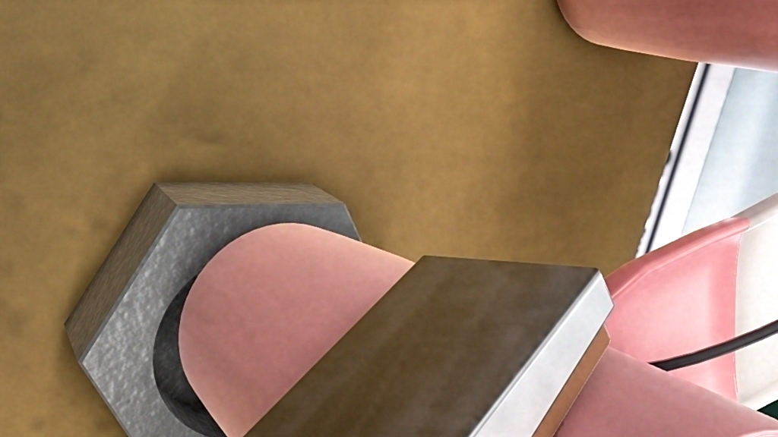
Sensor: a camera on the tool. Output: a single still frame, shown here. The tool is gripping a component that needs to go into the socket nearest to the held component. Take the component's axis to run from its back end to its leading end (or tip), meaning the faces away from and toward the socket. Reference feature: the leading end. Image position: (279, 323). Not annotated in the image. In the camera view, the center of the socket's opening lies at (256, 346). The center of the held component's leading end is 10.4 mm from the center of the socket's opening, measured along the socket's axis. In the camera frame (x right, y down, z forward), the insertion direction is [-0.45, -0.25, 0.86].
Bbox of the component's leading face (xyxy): [176, 221, 369, 422]
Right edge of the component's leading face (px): (369, 304)
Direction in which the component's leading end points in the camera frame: [-0.51, -0.19, 0.84]
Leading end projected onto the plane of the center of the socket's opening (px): (259, 303)
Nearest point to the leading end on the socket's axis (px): (275, 369)

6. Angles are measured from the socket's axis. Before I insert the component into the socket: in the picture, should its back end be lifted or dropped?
Dropped

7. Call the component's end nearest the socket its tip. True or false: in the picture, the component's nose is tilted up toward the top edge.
False

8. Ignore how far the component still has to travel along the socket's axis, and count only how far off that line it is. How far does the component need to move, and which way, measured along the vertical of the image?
8 mm toward the bottom

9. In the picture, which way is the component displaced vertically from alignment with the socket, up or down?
Up

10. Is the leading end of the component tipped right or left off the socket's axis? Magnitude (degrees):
Left, 4°

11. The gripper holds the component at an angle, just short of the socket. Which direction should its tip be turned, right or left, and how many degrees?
Right, 4 degrees
